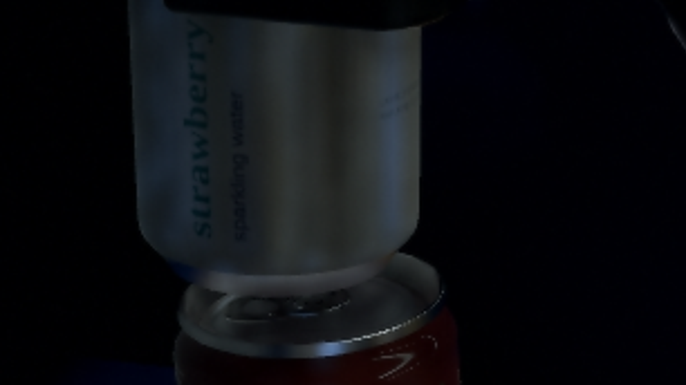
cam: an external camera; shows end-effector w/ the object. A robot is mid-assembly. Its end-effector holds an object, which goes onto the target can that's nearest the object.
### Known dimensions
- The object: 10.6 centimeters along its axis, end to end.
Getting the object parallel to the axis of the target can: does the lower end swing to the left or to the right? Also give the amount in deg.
right, 4°

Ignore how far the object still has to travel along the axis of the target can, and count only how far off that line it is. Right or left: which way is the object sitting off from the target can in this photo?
left

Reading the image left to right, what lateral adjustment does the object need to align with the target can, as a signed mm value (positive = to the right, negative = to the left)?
+6 mm

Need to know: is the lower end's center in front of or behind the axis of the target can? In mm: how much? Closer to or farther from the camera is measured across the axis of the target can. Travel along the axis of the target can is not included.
behind, 15 mm

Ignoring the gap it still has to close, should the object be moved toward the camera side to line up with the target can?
Yes
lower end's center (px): (280, 256)
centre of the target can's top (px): (312, 291)
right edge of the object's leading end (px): (394, 253)
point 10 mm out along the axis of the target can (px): (309, 245)
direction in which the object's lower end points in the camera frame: [-0.04, 0.94, 0.34]
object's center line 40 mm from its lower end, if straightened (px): (264, 71)
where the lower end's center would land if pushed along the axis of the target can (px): (281, 267)
